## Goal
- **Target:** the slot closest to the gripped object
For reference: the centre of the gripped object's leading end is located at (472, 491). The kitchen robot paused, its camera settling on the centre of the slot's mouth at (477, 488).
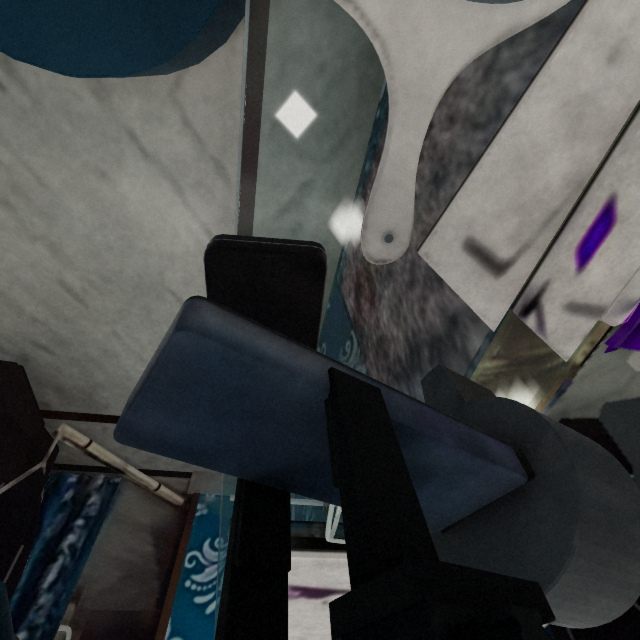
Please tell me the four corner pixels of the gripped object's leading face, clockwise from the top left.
(426, 498), (510, 445), (530, 482), (437, 533)
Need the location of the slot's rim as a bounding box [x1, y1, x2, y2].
[430, 438, 536, 535]
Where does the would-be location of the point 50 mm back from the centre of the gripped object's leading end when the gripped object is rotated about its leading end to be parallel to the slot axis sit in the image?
(400, 464)
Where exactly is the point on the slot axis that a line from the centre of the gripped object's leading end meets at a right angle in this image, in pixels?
(471, 486)
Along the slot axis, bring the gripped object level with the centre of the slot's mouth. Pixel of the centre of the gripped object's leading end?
(478, 493)
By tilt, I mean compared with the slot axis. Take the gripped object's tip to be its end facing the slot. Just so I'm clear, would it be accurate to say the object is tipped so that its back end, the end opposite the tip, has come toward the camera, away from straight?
Yes
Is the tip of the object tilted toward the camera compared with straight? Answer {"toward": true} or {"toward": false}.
{"toward": false}
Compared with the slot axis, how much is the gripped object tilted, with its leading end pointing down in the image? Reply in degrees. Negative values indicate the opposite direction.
0.1
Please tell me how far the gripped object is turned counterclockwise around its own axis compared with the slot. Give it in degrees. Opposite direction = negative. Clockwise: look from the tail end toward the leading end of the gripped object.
-0.9
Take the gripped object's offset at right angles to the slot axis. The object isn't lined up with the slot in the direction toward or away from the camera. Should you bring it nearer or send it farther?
Farther
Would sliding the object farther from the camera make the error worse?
No
